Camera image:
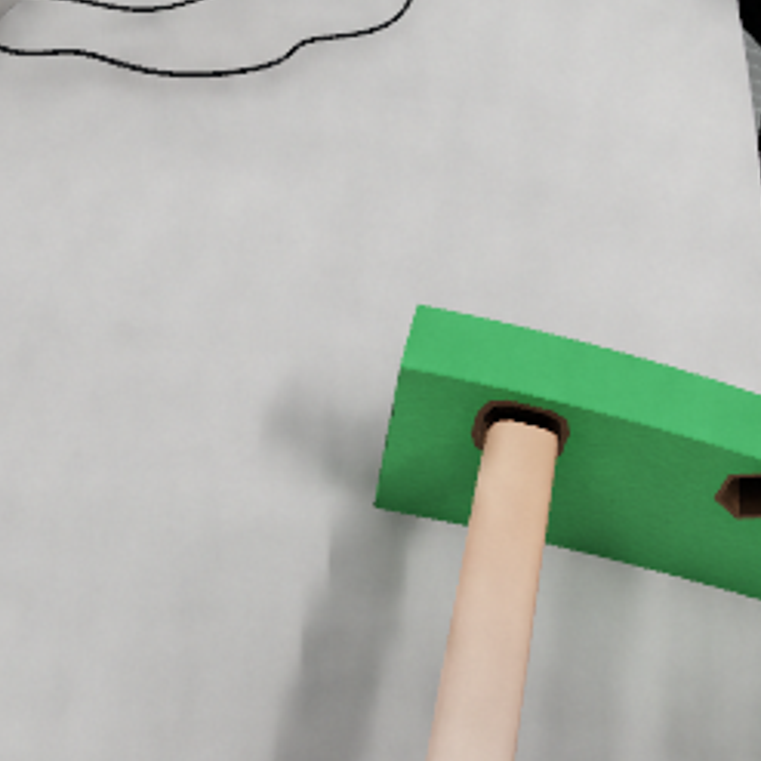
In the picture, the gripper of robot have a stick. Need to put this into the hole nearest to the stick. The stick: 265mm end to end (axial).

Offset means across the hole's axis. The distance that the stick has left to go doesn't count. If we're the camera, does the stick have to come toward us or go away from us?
away from us
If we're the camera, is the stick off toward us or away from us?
toward us
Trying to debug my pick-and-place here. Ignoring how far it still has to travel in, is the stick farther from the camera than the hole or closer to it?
Closer
